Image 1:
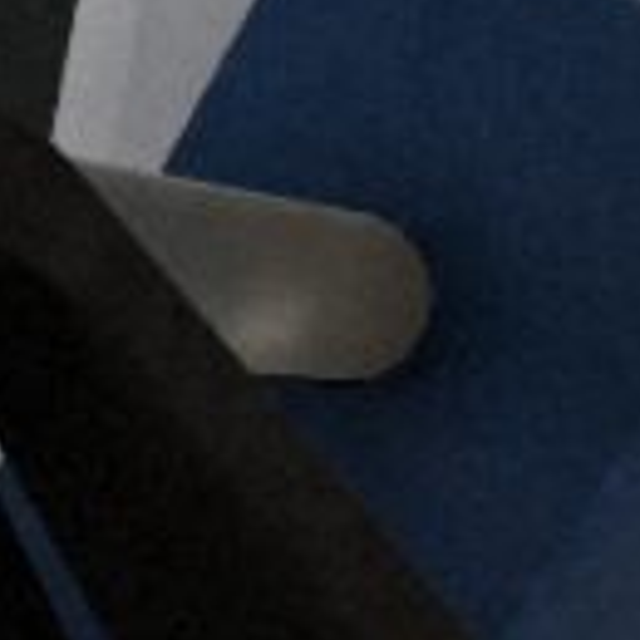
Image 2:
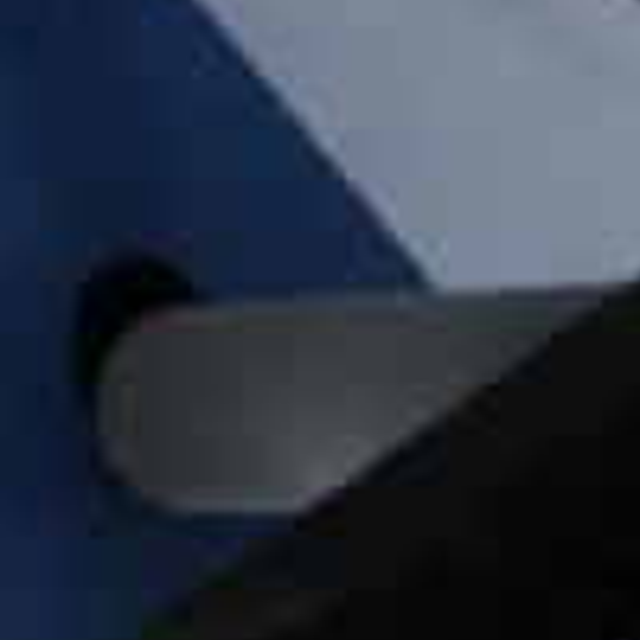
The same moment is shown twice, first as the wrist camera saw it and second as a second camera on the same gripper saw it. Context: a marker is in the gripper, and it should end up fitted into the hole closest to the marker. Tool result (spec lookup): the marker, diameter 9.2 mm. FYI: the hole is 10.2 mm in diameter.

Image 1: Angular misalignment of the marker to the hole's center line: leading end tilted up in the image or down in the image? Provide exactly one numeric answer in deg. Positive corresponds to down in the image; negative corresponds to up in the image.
-3
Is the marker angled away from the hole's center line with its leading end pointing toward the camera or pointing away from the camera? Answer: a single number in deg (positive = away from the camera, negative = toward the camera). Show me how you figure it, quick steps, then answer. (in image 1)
If it were straight, the marker would be seen about 41° from end-on
It's seen about 32° from end-on
Its tail end leans 41 - 32 = 9° toward the camera, so its leading end points away from the camera
Answer: 9
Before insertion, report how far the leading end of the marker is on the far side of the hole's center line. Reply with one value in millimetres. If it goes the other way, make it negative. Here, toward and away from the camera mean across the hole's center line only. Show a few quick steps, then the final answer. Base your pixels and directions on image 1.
Image 1: leading end at (364, 297), hole at (340, 301)
Image 2: leading end at (165, 408), hole at (150, 360)
Let g be the gap along the axis, d the offset away from image 1's camera, and s the offset downward in image 1
s ≈ -0.5 mm
In image 1 it looks -1.2 mm out along the axis: 0.66 g + 0.75 d = -1.2
In image 2 it looks 2.3 mm across the axis (down is positive): -0.89 d - 0.46 s = 2.3
Solving: g = 0.8 mm, d = -2.3 mm
Answer: -2.3
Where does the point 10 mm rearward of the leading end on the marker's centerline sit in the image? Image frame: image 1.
(261, 283)
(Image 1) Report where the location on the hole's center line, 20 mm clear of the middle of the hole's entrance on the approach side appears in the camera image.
(81, 240)
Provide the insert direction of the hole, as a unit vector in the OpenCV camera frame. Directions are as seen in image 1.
[0.77, 0.21, 0.61]
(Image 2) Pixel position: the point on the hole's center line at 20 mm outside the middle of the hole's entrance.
(494, 282)
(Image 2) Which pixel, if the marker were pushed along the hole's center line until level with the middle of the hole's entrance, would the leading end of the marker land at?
(153, 411)
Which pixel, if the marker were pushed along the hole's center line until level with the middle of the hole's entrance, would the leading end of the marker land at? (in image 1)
(373, 300)
